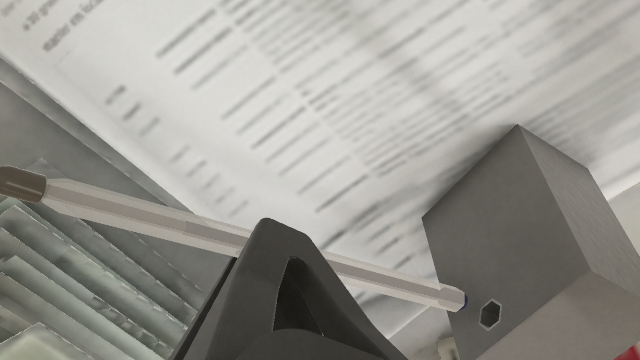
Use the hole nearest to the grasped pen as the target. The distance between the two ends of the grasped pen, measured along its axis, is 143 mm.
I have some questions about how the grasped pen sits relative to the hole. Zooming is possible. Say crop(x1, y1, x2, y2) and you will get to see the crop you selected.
crop(380, 180, 550, 350)
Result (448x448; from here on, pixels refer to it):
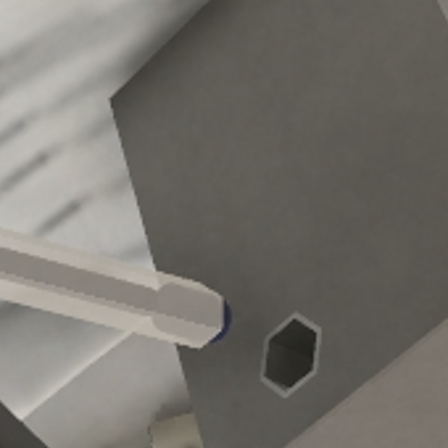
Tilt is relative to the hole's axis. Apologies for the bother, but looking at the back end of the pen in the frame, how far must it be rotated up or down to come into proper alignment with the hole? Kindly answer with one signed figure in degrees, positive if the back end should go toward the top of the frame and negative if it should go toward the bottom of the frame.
+7°
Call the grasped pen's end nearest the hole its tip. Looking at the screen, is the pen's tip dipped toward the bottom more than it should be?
No
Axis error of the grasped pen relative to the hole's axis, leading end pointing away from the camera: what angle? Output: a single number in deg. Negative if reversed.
+10
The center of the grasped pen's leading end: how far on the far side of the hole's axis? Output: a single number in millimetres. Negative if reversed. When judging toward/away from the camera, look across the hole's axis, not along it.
+7.5
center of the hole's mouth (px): x=290, y=354
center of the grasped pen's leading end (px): x=213, y=319
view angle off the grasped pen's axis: 42°
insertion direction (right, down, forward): [0.81, 0.41, 0.41]
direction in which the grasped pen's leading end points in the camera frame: [0.78, 0.27, 0.57]
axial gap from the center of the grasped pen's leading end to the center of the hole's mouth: 6.2 mm
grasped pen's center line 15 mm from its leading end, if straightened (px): x=118, y=274
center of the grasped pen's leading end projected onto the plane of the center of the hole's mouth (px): x=251, y=337
